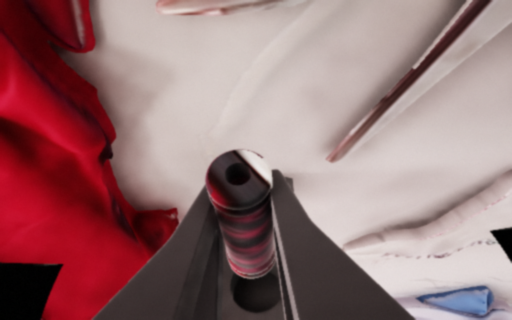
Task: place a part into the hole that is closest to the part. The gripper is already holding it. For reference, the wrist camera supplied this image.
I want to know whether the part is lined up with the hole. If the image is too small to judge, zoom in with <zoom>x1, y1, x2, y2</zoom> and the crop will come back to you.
<zoom>150, 90, 380, 320</zoom>
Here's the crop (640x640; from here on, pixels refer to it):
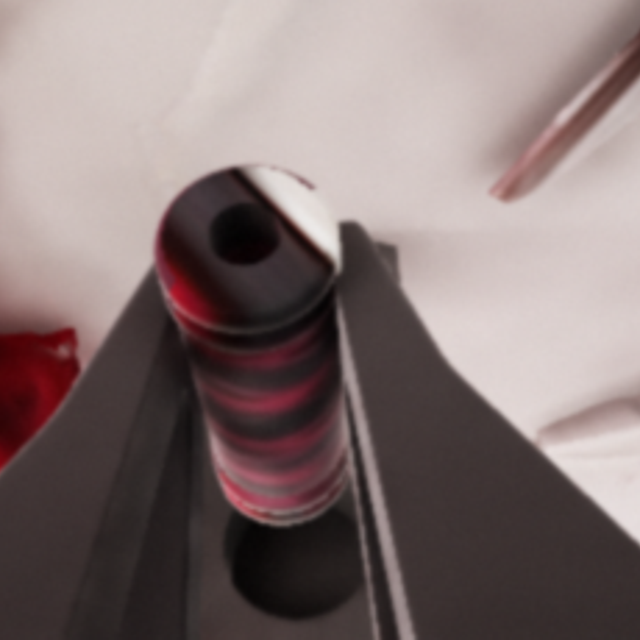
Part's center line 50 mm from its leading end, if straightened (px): (244, 245)
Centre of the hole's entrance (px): (298, 543)
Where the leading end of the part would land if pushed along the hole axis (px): (292, 505)
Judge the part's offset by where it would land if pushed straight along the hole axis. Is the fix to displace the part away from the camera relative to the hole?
No
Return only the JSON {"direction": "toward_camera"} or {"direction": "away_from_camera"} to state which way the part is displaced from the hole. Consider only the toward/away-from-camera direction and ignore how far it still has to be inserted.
{"direction": "away_from_camera"}
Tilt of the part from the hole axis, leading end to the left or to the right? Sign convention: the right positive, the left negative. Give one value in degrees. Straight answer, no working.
-0.3
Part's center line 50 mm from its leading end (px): (248, 257)
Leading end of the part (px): (284, 461)
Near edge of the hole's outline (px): (311, 618)
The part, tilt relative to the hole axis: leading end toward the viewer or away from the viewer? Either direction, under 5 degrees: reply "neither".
neither
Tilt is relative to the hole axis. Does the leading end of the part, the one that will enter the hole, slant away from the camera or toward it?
away
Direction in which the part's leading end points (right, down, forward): [0.06, 0.57, 0.82]
